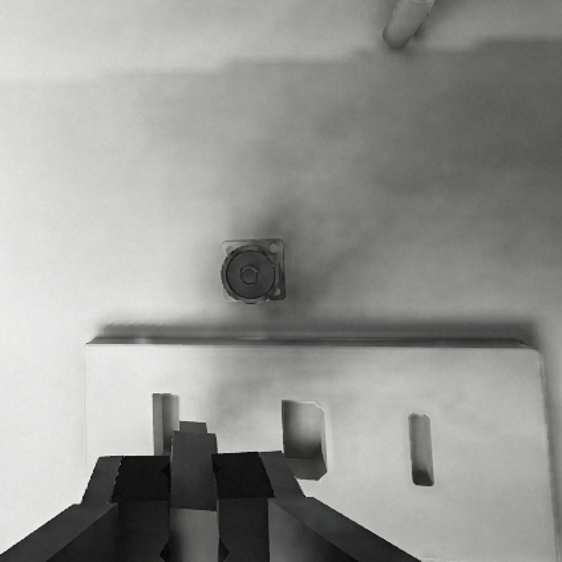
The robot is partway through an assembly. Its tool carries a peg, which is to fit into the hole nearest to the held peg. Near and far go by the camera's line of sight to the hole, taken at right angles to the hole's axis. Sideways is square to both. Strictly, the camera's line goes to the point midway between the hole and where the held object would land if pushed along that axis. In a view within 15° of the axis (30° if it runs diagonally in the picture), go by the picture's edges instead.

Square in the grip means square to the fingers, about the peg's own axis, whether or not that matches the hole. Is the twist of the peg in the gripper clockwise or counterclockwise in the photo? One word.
clockwise
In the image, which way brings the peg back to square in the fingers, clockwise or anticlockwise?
anticlockwise
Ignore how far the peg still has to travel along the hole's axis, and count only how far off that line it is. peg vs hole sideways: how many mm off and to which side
9 mm, right
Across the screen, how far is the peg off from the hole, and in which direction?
9 mm to the right
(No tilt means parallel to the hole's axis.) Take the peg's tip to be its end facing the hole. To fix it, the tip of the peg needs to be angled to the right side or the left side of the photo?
It needs to be angled to the right side.
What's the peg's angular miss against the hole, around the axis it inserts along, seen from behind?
6 degrees clockwise
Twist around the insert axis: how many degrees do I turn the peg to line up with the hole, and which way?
6°, counterclockwise
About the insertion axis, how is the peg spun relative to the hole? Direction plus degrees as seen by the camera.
CW 6°
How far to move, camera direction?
4 mm away from the camera.
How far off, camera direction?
4 mm too close to the camera.
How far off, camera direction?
4 mm too close to the camera.
